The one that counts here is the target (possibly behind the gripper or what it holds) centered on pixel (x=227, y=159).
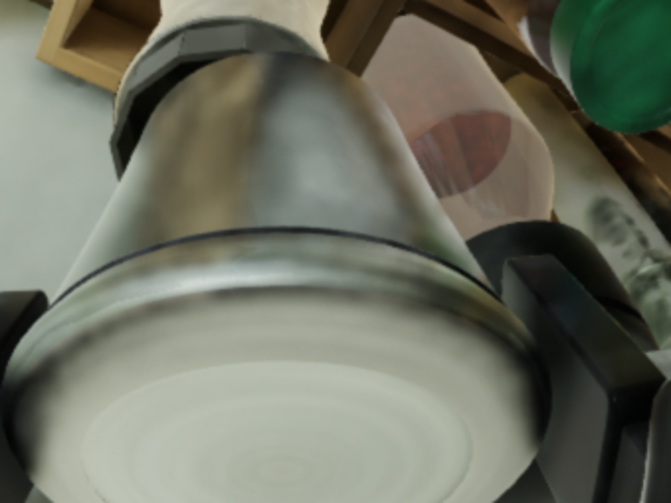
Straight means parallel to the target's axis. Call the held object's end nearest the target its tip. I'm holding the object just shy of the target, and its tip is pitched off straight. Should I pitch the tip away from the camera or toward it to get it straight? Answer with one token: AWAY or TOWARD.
AWAY

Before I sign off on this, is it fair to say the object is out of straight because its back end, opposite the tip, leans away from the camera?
Yes

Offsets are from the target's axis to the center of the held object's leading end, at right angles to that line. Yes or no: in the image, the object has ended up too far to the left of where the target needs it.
No
